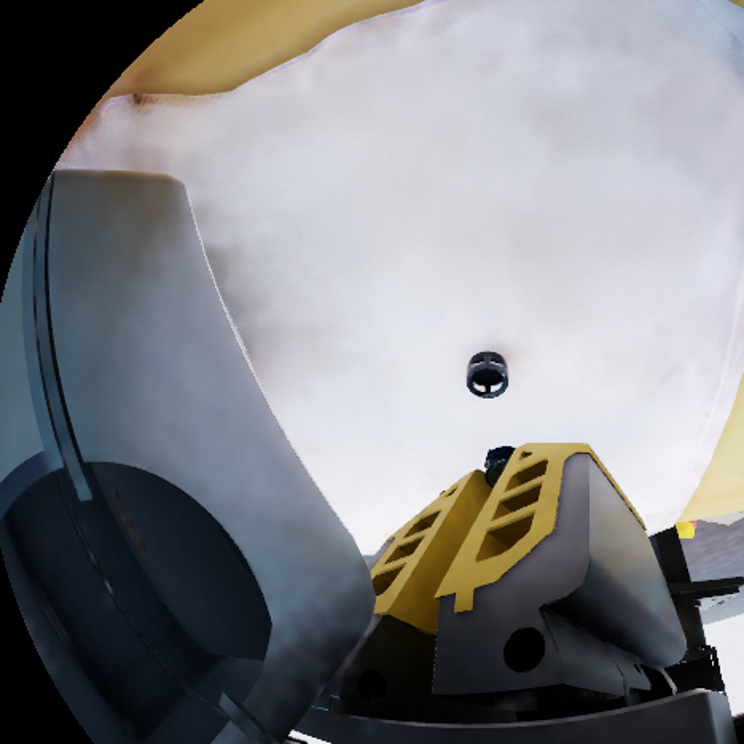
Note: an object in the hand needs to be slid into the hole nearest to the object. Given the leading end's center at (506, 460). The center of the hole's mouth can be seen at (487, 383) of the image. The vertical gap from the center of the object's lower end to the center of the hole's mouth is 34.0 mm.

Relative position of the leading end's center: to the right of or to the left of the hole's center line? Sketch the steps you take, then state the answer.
Leading end at (506, 460), hole at (487, 383)
Gap along the axis ≈ 34.0 mm
Pushed straight in, it lands at (504, 390)
Its miss has a component of 17.1 px to the right
Scale that way ≈ 2.64 px/mm
Offset = 17.1 / 2.64 = 6.5 mm
Answer: right
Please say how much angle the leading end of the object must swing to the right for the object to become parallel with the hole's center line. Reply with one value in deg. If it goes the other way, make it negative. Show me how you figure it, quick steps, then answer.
Leading end at (506, 460)
10 mm back along its center line: (506, 484)
If it were straight, that would be at (507, 486)
The difference has a component of 1.0 px to the left
At about 3.36 px/mm, that's 1.0 / 3.36 = 0.3 mm
Its tail end leans asin(0.3 / 10) = 2° that way, so its leading end points to the right
Answer: -2
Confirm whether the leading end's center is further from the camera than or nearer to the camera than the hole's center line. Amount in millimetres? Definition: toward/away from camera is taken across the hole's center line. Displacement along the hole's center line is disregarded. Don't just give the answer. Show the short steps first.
Leading end at (506, 460), hole at (487, 383)
Gap along the axis ≈ 34.0 mm
Pushed straight in, it lands at (504, 390)
Its miss has a component of 7.1 px further from the camera
Scale that way ≈ 2.02 px/mm
Offset = 7.1 / 2.02 = 3.5 mm
Answer: 3.5 mm further
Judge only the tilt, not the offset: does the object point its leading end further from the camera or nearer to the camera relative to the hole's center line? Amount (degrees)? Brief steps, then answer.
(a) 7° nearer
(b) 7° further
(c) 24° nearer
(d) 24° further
If it were straight, the object would be seen about 52° from end-on
It's seen about 45° from end-on
Its tail end leans 52 - 45 = 7° nearer to the camera, so its leading end points further from the camera
Answer: b
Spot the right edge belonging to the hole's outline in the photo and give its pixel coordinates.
(505, 383)
